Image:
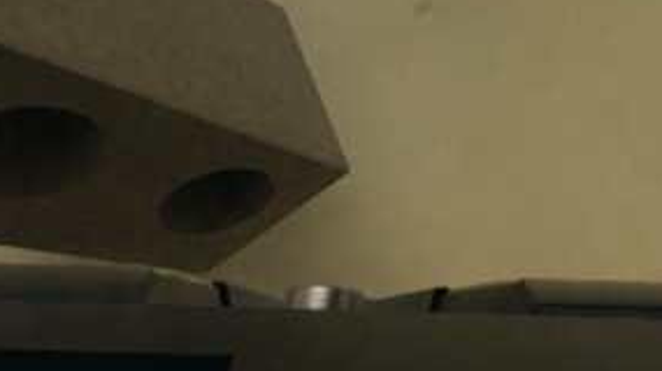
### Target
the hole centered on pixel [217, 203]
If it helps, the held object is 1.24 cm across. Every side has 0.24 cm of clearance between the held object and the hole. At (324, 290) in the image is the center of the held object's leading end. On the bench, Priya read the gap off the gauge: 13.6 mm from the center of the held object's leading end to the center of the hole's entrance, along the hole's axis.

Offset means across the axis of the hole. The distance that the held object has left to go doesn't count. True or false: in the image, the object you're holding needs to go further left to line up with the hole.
True
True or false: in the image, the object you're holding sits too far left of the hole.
False
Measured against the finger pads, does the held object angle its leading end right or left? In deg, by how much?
Can't tell exactly from this view: somewhere between 29.0° left and 10.0° right. A closer look or another angle would help.
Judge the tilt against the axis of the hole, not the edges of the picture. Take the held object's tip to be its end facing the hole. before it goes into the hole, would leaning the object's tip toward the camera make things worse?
yes
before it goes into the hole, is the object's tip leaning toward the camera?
yes
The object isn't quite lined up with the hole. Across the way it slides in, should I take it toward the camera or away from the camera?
toward
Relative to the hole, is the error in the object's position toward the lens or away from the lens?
Away from the lens
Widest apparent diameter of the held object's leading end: 83 px
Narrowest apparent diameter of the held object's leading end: 11 px
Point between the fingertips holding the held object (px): (323, 338)
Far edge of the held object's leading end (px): (327, 295)
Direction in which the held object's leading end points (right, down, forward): [0.02, -0.99, 0.16]
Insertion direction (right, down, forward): [-0.32, -0.87, 0.36]
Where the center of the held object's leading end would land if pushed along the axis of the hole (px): (296, 214)
